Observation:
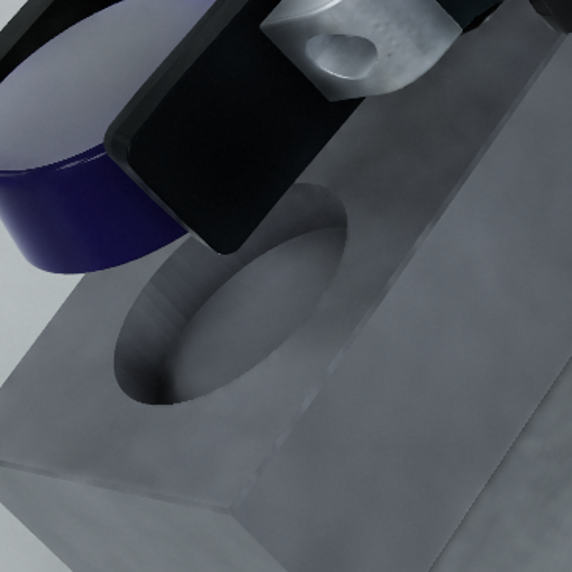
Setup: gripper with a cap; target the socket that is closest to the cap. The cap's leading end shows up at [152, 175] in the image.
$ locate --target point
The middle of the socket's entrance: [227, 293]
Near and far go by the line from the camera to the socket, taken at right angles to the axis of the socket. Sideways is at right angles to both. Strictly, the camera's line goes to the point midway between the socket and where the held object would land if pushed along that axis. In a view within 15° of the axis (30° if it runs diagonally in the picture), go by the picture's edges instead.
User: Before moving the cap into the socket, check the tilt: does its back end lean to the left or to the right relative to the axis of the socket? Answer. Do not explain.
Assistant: right

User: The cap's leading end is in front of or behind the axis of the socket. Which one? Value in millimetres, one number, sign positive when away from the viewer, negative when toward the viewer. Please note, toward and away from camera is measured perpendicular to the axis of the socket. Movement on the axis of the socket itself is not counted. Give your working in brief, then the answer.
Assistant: Leading end at [152, 175], socket at [227, 293]
Gap along the axis ≈ 33.2 mm
Pushed straight in, it lands at [302, 336]
Its miss has a component of 82.7 px toward the viewer
Scale that way ≈ 3.47 px/mm
Offset = 82.7 / 3.47 = 23.8 mm
=> -23.8
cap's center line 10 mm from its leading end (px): [115, 116]
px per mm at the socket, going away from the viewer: 3.3
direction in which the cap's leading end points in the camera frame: [0.49, 0.74, 0.45]
